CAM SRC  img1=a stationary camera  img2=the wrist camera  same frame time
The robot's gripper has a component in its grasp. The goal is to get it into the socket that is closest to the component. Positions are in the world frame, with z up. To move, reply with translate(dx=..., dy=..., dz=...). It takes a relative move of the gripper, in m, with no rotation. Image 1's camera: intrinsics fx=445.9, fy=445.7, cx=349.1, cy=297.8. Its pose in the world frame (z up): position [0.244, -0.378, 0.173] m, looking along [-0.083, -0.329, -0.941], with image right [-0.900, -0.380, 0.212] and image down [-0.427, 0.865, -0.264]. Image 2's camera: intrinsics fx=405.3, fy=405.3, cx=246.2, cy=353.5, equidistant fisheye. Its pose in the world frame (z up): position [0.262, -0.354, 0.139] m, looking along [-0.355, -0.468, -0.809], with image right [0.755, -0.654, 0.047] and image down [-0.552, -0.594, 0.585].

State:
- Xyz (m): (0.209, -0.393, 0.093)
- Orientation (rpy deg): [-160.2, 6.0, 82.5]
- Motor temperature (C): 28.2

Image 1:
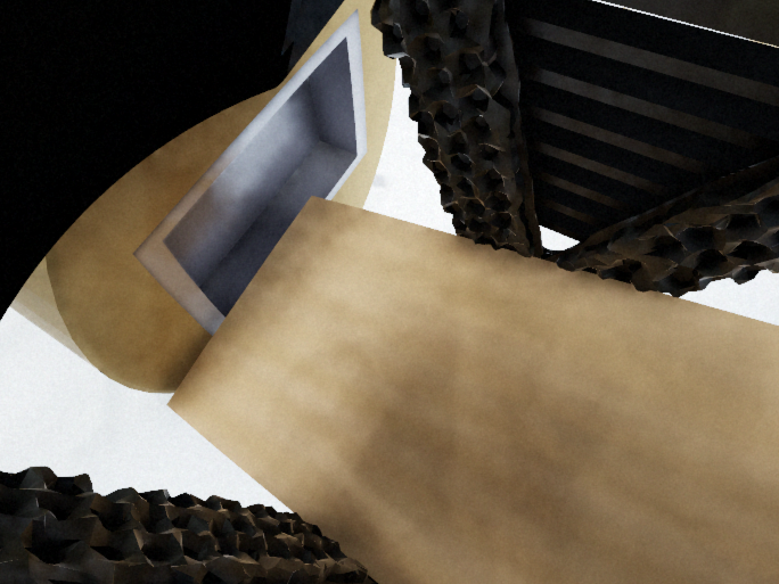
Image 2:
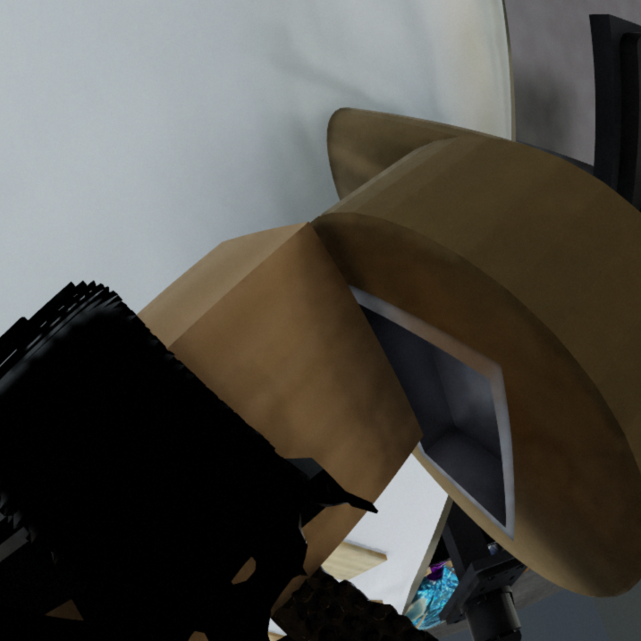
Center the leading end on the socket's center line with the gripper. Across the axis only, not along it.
translate(dx=0.004, dy=-0.020, dz=0.022)
